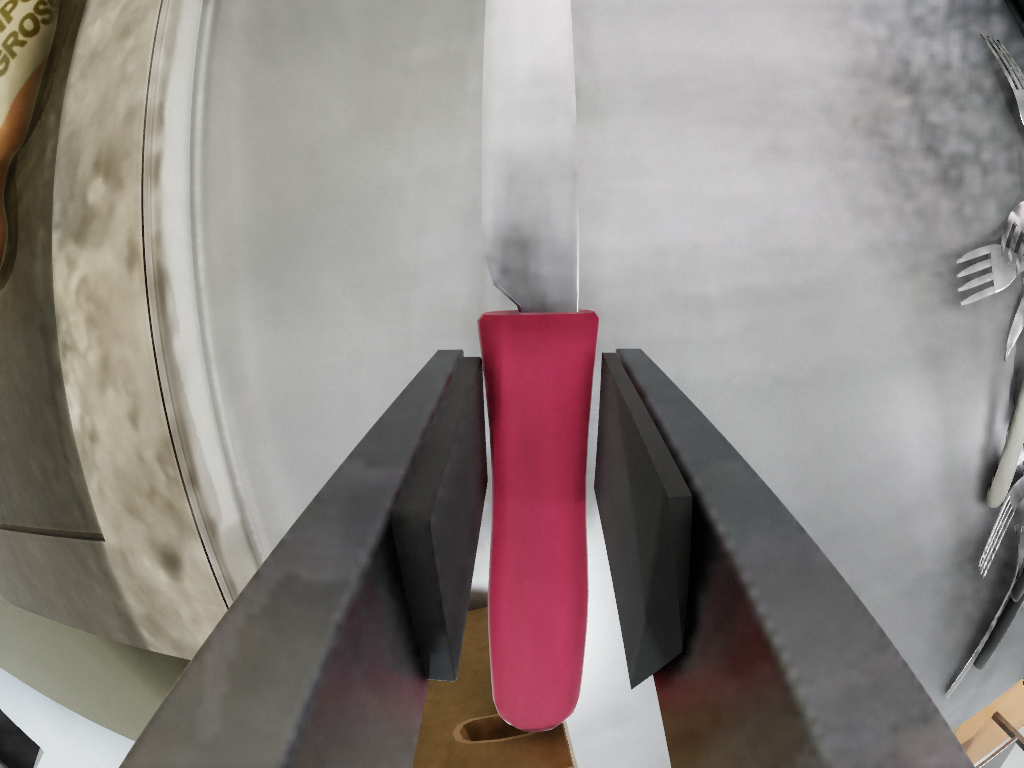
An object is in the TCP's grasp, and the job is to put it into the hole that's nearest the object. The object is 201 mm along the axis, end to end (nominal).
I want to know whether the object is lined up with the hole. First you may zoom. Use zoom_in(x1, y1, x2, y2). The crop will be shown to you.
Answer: zoom_in(310, 388, 690, 768)
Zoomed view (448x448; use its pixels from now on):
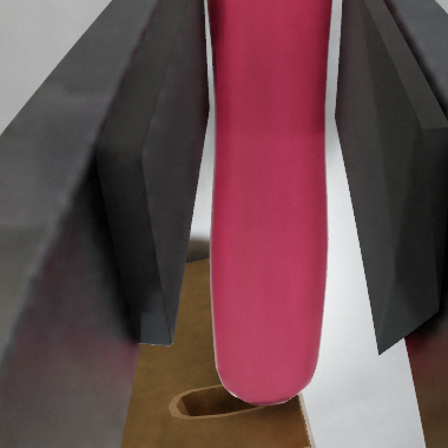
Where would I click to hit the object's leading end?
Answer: (266, 397)
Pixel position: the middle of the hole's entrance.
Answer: (223, 399)
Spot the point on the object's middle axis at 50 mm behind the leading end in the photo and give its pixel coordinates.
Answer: (271, 231)
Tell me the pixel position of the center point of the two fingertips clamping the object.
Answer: (271, 39)
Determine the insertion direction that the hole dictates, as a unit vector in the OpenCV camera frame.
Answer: [0.25, 0.96, 0.11]
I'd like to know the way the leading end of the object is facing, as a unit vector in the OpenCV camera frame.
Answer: [0.02, 0.96, 0.28]
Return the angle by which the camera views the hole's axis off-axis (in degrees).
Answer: 44°
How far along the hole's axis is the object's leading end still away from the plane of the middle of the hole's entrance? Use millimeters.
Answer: 3.5 mm
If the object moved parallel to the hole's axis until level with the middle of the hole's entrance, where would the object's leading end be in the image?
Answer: (270, 406)
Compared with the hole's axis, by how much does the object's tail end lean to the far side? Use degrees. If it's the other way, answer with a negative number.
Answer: -13
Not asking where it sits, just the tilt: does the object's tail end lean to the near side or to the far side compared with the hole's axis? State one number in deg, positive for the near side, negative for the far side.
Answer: 13
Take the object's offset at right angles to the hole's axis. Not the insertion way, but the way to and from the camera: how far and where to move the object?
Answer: 7.2 mm farther from the camera
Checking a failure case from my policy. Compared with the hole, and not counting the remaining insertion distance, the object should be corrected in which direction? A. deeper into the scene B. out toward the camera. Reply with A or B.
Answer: A
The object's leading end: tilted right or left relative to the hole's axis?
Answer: left
